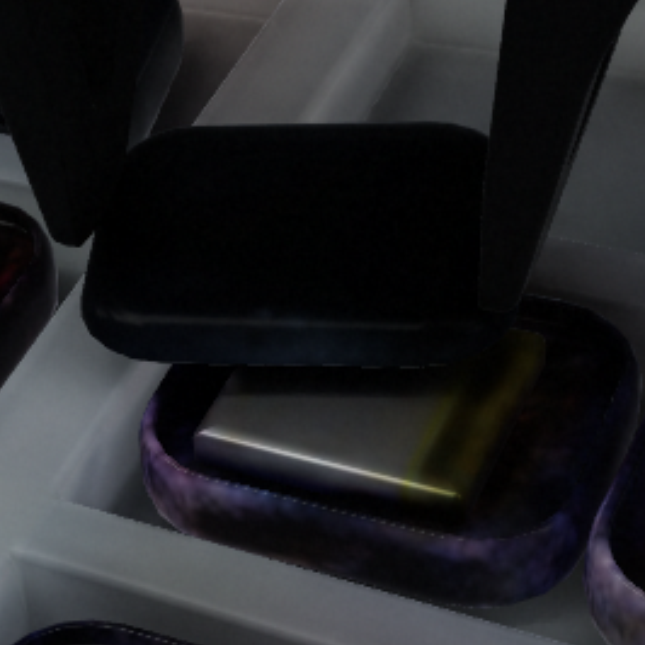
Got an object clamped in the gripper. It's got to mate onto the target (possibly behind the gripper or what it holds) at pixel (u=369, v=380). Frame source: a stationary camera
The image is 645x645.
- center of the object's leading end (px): (300, 244)
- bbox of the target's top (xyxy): [187, 275, 550, 501]
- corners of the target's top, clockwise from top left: (287, 275), (550, 329), (462, 501), (187, 432)
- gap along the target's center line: 4.5 mm
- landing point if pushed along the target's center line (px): (301, 275)
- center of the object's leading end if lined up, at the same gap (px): (368, 349)

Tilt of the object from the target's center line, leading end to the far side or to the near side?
far side

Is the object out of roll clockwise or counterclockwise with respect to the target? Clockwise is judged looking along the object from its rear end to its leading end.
counterclockwise

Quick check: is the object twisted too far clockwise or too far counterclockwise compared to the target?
counterclockwise

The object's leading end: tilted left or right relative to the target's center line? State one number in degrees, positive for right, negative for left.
-1

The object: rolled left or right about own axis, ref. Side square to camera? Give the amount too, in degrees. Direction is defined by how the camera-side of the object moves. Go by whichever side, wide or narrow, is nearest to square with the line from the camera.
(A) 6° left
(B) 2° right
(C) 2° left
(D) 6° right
A

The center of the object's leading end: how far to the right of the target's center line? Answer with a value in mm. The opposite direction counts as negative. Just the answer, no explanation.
-6.6

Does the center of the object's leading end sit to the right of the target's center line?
no

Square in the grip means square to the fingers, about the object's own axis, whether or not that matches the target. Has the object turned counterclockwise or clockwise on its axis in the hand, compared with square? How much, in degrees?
11° counterclockwise

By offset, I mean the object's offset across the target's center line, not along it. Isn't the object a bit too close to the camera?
No
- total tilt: 2°
